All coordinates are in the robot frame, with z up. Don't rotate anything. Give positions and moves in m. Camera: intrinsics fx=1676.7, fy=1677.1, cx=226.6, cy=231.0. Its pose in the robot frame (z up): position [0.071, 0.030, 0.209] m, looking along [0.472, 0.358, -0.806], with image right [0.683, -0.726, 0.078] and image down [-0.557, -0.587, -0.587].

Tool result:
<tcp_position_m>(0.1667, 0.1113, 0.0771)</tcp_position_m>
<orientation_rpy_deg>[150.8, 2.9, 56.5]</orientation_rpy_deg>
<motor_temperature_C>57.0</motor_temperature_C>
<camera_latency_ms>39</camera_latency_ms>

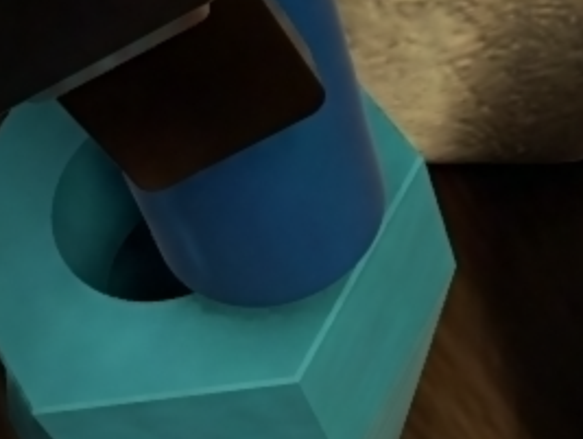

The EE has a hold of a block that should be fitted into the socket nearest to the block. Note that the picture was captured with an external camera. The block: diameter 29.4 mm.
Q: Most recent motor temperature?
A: 57.0 C

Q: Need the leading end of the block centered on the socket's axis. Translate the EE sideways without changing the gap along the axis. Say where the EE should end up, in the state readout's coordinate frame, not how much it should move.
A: (0.1625, 0.1269, 0.0726)
